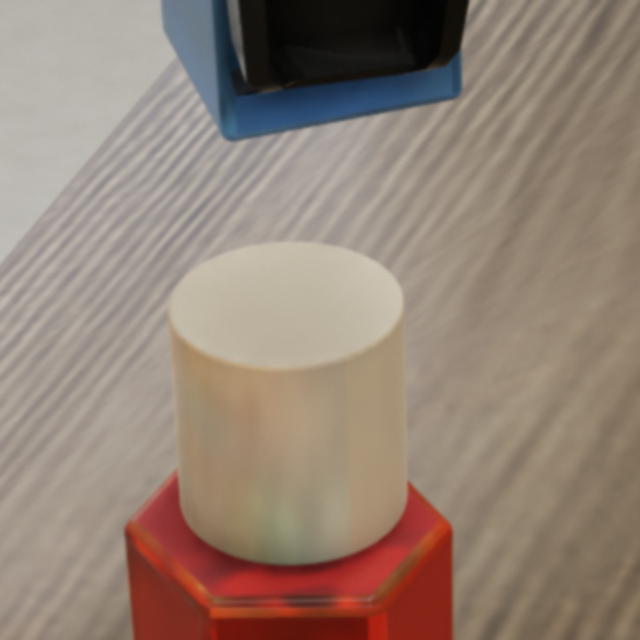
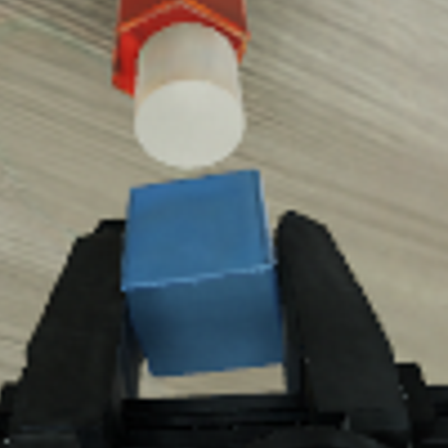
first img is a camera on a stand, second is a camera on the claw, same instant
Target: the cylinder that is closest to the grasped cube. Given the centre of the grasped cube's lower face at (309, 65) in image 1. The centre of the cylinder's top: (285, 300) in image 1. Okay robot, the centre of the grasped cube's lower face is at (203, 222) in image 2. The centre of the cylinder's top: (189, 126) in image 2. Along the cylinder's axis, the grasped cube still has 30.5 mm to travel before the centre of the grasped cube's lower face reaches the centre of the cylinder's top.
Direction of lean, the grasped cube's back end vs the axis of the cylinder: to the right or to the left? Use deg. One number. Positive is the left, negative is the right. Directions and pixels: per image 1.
+1

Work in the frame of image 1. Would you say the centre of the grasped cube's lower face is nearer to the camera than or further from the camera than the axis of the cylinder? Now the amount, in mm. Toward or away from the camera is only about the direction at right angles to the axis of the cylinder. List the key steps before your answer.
Image 1: leading end at (309, 65), cylinder at (285, 300)
Image 2: leading end at (203, 222), cylinder at (189, 126)
Let g be the gap along the axis, d the offset away from image 1's camera, and s the offset to the right in image 1
s ≈ 3.9 mm
In image 1 it looks 27.3 mm out along the axis: 0.84 g + 0.54 d = 27.3
In image 2 it looks 2.5 mm across the axis (right is positive): 0.99 d - 0.1 s = 2.5
Solving: g = 30.6 mm, d = 2.9 mm
So: 2.9 mm further

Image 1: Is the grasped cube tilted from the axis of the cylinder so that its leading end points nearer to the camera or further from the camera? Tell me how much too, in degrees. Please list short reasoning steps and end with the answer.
If it were straight, the grasped cube would be seen about 62° from end-on
It's seen about 61° from end-on
Its back end leans 62 - 61 = 1° nearer to the camera, so its leading end points further from the camera
So: 1 deg further

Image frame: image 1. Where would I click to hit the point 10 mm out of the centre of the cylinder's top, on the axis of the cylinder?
(282, 230)

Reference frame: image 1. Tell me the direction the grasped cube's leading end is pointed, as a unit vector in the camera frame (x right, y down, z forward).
[0.09, 0.82, 0.56]

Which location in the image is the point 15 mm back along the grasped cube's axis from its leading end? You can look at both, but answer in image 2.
(205, 272)

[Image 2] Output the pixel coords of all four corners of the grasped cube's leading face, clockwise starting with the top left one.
(127, 185), (258, 165), (275, 257), (154, 273)

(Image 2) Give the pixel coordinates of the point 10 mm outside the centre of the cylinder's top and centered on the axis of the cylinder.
(190, 151)

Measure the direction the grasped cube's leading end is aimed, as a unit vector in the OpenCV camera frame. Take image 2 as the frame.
[0.02, -0.54, 0.84]

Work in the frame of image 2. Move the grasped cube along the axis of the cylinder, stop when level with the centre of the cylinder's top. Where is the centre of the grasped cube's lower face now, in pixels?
(199, 139)

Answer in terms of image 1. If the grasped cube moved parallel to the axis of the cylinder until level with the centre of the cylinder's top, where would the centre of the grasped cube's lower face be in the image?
(317, 286)
